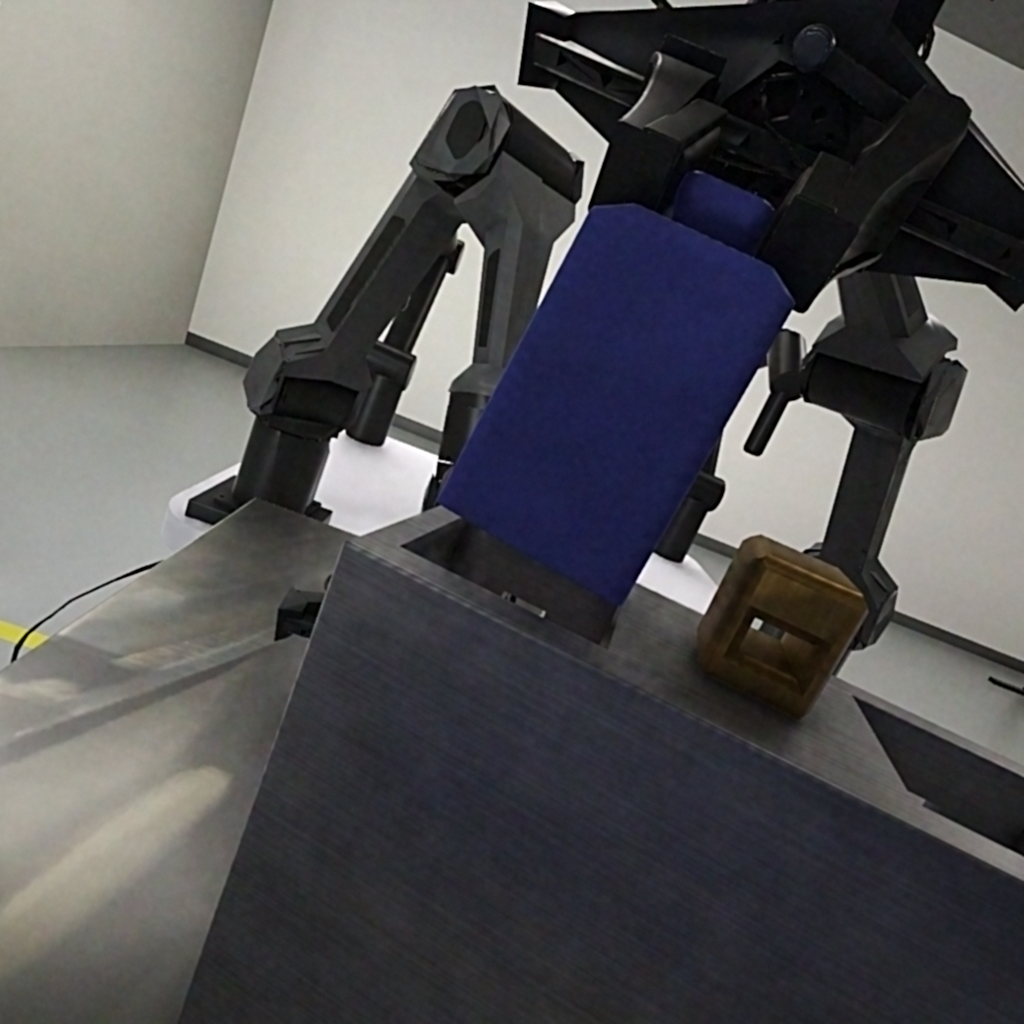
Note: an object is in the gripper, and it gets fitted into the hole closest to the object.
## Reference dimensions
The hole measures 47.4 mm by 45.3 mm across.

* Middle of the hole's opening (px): [527, 569]
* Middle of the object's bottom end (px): [539, 546]
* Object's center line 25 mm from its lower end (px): [590, 452]
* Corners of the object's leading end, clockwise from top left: [430, 500], [479, 500], [624, 582], [621, 610]
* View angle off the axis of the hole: 72°
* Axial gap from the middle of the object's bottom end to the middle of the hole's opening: 6.4 mm
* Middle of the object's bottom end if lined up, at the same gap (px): [537, 545]
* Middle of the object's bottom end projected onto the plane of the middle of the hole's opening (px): [528, 570]
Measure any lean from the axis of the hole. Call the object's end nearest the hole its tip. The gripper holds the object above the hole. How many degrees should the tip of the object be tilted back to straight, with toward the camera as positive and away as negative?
-8°
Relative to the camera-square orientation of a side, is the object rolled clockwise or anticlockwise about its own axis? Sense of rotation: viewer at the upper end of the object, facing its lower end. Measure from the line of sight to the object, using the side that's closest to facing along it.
Clockwise
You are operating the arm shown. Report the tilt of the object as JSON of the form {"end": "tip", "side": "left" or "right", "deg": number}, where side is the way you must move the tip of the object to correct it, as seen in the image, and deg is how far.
{"end": "tip", "side": "right", "deg": 5}
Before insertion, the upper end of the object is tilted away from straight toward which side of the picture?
Right
